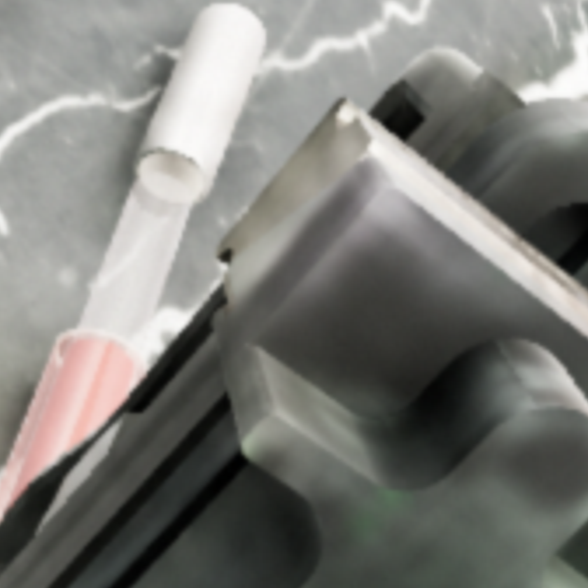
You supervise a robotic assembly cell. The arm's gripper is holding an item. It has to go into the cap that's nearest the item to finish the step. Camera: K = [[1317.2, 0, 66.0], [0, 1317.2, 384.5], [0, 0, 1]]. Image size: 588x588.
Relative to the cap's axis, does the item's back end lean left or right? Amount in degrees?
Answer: Right, 1 deg
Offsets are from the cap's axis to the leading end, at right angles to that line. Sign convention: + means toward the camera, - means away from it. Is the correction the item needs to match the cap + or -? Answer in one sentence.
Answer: The correction is -.
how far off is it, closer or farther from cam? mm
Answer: closer, 2.5 mm
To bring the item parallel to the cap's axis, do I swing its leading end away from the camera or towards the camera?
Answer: Towards
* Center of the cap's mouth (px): [170, 177]
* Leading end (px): [161, 195]
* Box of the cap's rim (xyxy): [138, 152, 203, 202]
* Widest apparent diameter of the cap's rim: 68 px
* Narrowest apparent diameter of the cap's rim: 46 px
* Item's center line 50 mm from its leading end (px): [75, 428]
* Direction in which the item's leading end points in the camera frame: [0.30, -0.77, 0.57]
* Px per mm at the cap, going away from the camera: 3.9
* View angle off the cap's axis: 48 deg
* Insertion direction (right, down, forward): [0.33, -0.78, 0.53]
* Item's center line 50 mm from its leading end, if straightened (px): [64, 432]
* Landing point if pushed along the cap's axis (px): [173, 168]
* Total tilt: 3 deg
